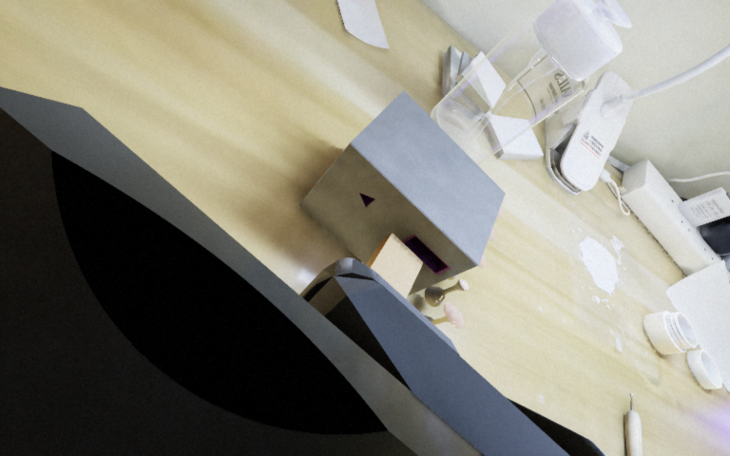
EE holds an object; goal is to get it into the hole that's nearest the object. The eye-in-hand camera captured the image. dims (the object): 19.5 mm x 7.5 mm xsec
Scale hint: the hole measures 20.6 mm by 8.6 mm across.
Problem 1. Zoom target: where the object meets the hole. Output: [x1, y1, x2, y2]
[330, 160, 480, 310]
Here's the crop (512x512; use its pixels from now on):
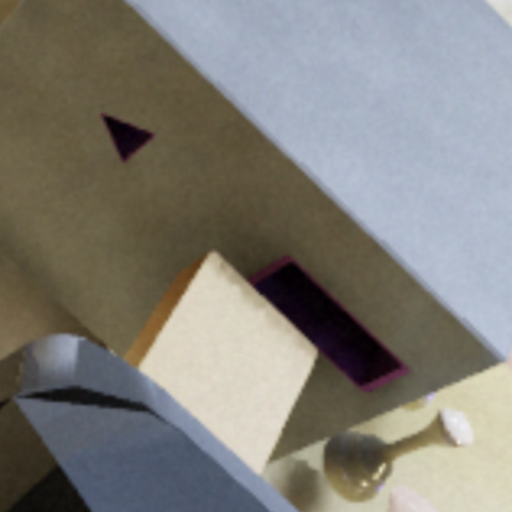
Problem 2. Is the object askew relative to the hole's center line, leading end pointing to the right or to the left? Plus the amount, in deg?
1 degree left
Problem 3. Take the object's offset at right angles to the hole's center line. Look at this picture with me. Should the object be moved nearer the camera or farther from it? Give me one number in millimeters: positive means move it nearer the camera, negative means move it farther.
-2.3 mm
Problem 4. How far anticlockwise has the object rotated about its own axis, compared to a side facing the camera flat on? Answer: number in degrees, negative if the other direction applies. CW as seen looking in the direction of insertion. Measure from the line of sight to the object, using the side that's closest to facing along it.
-21
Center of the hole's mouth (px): (327, 325)
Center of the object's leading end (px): (249, 310)
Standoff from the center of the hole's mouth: 6.1 mm
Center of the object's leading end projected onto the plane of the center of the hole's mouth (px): (267, 279)
